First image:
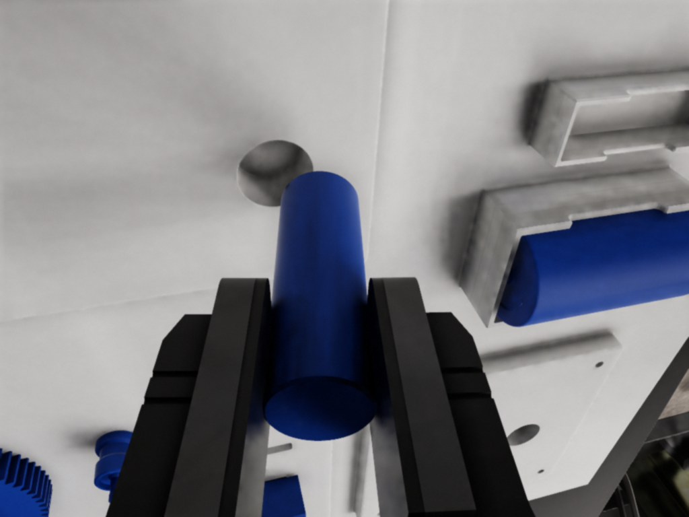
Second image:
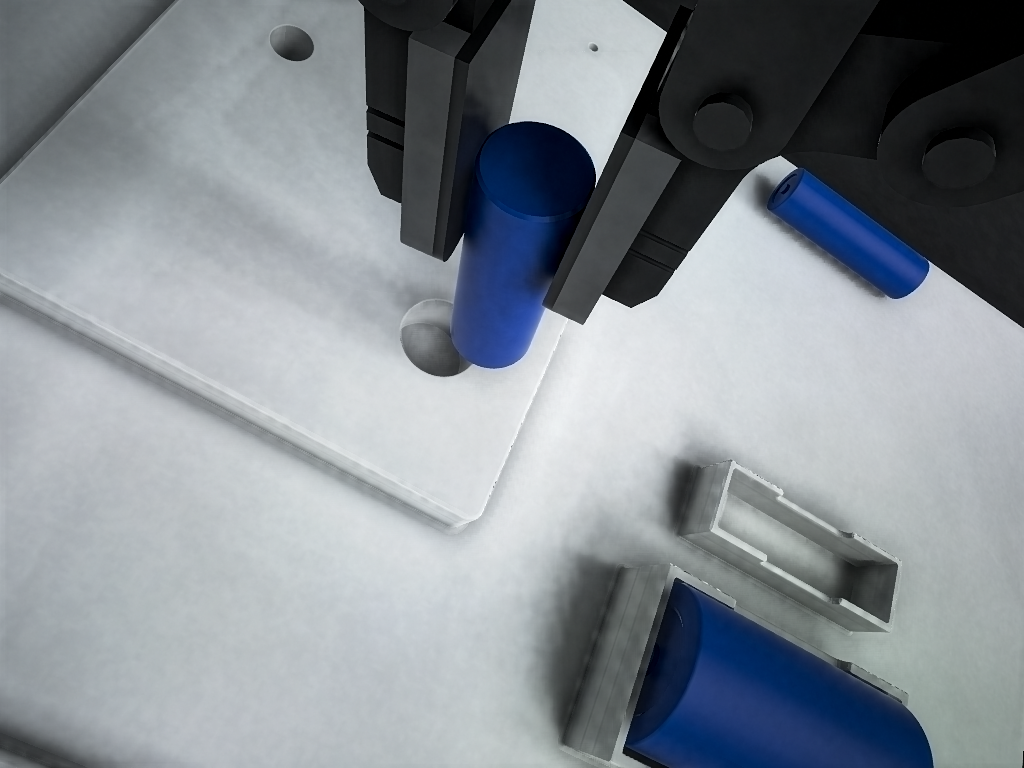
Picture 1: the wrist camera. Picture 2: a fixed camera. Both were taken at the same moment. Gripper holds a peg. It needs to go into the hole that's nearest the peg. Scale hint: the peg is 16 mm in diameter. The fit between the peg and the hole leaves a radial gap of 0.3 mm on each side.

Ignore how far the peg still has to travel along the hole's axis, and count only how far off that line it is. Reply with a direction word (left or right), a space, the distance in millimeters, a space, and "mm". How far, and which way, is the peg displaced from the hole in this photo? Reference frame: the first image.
right 6.8 mm

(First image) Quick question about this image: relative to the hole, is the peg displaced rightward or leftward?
It's displaced rightward.

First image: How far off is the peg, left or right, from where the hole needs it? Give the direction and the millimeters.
6.8 mm right

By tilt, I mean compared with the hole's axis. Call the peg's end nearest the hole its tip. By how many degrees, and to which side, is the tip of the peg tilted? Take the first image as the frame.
13° to the right

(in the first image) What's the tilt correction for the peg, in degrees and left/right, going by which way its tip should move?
13° left

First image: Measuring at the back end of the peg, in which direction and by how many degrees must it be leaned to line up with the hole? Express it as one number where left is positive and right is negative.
-13°
